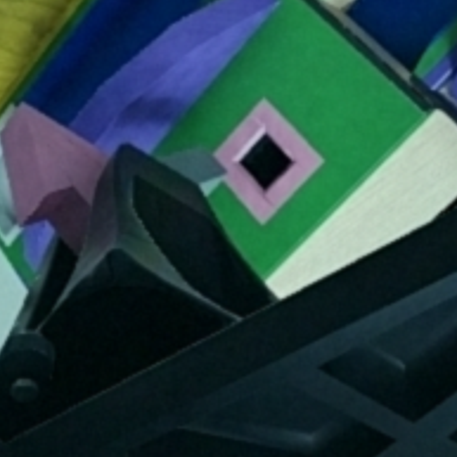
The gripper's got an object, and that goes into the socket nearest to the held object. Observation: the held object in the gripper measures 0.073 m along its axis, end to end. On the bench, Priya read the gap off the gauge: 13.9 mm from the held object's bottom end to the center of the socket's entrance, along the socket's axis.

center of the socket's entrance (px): (263, 161)
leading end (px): (209, 170)
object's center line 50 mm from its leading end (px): (109, 205)
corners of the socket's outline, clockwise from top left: (263, 127), (294, 160), (262, 194), (233, 161)
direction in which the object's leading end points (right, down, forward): [0.51, -0.11, 0.86]
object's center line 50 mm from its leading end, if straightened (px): (93, 158)
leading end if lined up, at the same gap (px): (239, 158)
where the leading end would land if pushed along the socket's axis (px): (233, 172)
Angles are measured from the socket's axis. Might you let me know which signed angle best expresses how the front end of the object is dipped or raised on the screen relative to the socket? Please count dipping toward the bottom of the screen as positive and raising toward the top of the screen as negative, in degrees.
-11°
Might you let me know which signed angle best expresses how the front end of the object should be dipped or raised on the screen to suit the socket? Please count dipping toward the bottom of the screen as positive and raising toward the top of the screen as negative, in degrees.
+11°
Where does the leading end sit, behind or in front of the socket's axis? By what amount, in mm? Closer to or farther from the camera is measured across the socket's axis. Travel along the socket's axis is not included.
behind, 8.3 mm
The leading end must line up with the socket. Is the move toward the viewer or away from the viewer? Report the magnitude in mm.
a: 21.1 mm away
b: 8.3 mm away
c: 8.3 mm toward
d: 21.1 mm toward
c
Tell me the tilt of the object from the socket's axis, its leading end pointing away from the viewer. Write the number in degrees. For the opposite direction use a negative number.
+6
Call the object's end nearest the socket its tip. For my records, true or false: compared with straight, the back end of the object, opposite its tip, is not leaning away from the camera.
True
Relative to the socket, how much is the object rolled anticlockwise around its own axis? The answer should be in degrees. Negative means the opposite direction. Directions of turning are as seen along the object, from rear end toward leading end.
-2
